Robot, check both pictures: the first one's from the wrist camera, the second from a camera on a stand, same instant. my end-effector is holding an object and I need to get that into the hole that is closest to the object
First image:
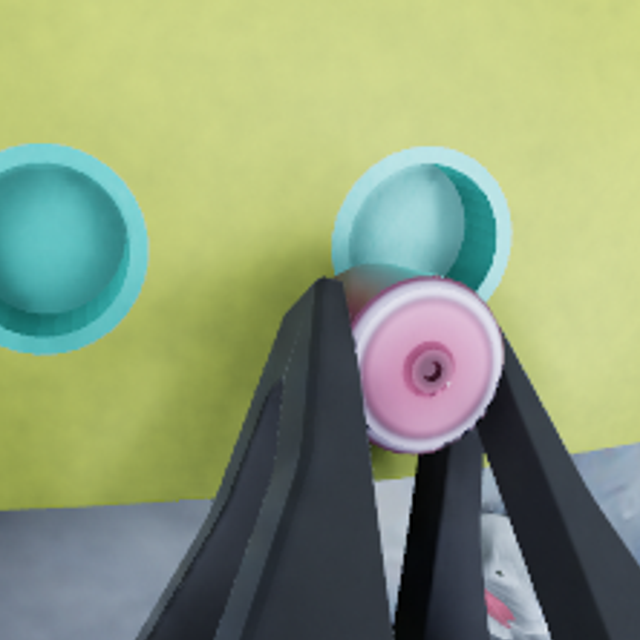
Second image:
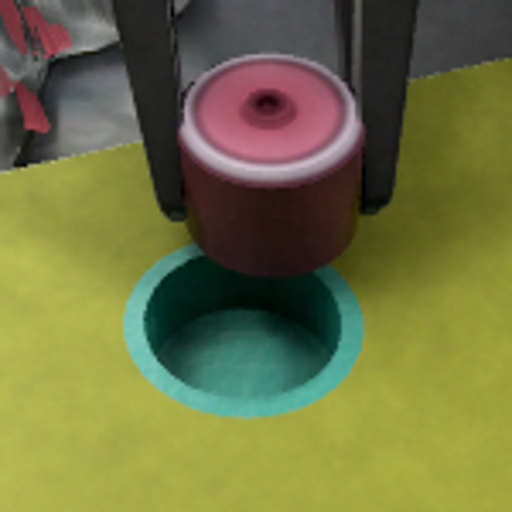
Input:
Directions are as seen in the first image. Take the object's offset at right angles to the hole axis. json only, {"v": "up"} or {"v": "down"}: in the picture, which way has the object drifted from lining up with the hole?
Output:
{"v": "down"}

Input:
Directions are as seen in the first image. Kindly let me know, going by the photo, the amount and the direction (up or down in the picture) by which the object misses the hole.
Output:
Down, 14.4 mm

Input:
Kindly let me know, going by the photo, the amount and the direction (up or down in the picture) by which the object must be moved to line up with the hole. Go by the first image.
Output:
Up, 14.4 mm

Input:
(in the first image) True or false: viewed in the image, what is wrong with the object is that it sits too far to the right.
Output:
False

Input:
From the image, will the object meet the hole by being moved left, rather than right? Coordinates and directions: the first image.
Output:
No

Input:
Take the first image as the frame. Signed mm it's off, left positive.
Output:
10.5 mm

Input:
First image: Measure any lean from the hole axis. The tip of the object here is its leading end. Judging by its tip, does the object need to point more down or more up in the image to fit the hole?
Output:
up

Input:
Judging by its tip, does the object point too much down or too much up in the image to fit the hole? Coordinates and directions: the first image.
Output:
down

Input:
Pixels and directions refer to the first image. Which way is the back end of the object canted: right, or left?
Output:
It's canted right.
